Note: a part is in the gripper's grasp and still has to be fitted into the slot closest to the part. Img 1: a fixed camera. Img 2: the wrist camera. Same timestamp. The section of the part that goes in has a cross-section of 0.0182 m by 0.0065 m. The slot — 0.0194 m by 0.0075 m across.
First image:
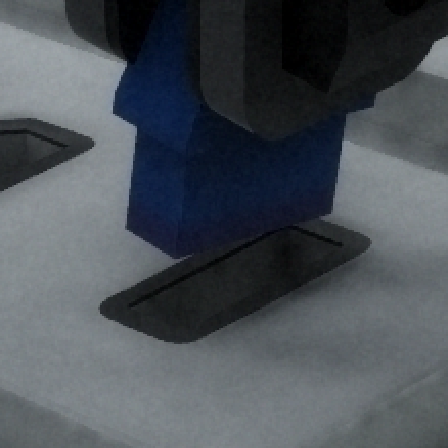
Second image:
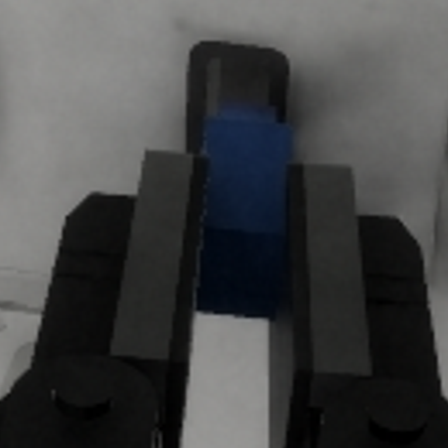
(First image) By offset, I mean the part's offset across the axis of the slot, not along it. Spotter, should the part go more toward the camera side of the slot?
No
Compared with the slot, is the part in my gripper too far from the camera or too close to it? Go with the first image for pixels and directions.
It's too close to the camera.
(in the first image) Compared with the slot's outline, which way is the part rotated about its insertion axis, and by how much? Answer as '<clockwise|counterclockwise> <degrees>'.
clockwise 1.6
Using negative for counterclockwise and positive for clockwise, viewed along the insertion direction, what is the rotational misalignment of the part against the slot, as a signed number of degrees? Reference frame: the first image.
+1.6°
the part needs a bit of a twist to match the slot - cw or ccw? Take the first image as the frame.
ccw
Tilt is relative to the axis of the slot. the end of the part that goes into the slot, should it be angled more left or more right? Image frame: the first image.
right
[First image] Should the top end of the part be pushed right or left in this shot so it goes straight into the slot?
Left.
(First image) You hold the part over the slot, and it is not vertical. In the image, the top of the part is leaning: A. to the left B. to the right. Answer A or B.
B
